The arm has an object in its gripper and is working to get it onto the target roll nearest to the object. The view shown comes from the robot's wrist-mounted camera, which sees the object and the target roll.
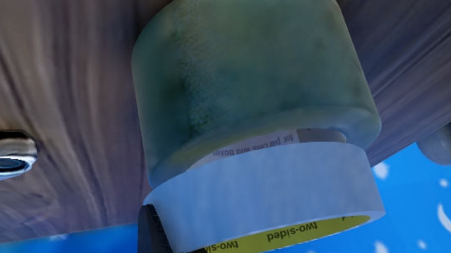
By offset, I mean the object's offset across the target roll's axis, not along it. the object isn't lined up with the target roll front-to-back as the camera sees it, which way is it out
forward, toward the camera
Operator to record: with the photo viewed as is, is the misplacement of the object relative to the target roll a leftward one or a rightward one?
Leftward
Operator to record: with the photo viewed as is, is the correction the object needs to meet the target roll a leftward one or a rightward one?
Rightward
